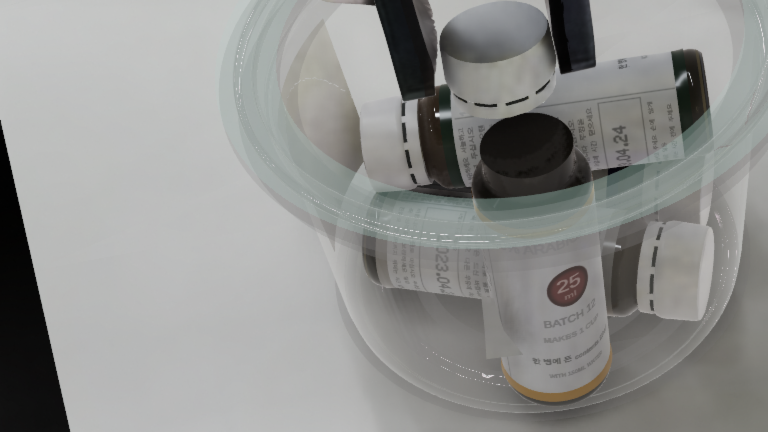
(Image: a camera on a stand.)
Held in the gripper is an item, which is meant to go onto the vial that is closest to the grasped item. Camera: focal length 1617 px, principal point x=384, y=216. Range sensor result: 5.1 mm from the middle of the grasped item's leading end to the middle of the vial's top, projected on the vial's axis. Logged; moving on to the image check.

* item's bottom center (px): x=504, y=87
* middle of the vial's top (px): x=526, y=144
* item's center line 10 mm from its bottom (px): x=496, y=45
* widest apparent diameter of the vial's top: 94 px
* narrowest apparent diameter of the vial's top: 64 px
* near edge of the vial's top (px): x=531, y=177
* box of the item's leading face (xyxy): [452, 56, 556, 119]
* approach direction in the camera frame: [0.16, 0.68, 0.71]
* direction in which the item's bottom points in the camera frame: [0.20, 0.76, 0.62]
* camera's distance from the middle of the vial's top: 31.5 cm
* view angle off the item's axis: 54.9°
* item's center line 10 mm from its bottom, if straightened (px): x=498, y=48
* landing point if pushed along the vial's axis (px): x=506, y=106
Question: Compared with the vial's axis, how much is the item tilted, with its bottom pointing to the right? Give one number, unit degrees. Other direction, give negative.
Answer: +1.9
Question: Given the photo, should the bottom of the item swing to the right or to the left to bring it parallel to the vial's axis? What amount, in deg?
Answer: left, 1.9°
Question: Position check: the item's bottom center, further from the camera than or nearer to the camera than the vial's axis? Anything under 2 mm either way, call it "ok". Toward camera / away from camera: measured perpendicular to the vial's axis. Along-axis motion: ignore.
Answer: further
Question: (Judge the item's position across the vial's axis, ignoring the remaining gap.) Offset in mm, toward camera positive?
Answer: -12 mm
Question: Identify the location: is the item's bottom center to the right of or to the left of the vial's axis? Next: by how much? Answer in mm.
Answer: left, 3 mm
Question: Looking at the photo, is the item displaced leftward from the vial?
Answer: Yes
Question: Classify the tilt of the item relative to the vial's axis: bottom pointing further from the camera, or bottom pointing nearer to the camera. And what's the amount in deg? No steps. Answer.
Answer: nearer, 6.5°
